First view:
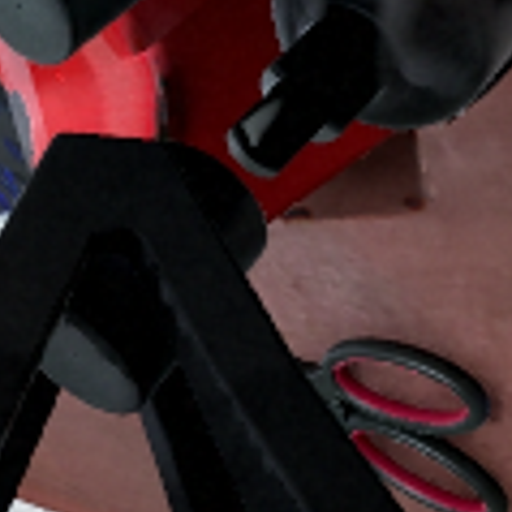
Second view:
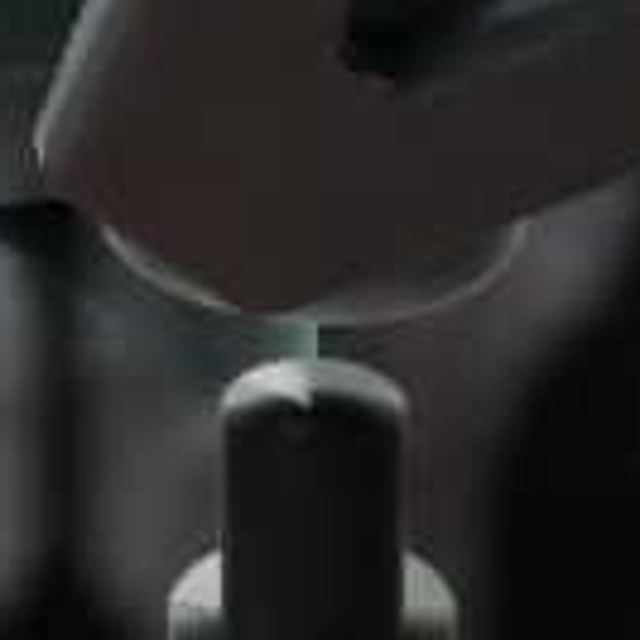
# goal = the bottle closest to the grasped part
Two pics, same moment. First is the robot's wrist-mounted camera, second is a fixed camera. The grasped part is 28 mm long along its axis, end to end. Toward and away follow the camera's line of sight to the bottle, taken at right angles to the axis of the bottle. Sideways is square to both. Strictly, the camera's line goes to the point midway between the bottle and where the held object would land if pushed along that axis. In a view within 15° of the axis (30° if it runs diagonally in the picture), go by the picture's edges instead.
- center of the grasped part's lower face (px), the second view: [308, 213]
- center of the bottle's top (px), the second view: [312, 409]
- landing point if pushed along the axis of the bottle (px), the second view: [307, 413]
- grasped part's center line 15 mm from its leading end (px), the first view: [135, 278]
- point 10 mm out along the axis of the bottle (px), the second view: [313, 236]
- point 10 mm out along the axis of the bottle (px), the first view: [210, 195]

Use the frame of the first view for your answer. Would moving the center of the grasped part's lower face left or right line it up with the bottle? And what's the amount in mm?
0.2 mm right
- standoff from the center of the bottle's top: 11.6 mm
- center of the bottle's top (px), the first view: [253, 151]
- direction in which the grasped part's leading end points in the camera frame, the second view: [-0.04, 0.82, 0.57]
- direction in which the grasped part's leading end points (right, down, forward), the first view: [0.59, -0.59, 0.55]
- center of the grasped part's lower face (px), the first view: [201, 202]
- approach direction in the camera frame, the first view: [0.64, -0.56, 0.53]
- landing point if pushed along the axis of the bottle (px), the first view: [251, 151]
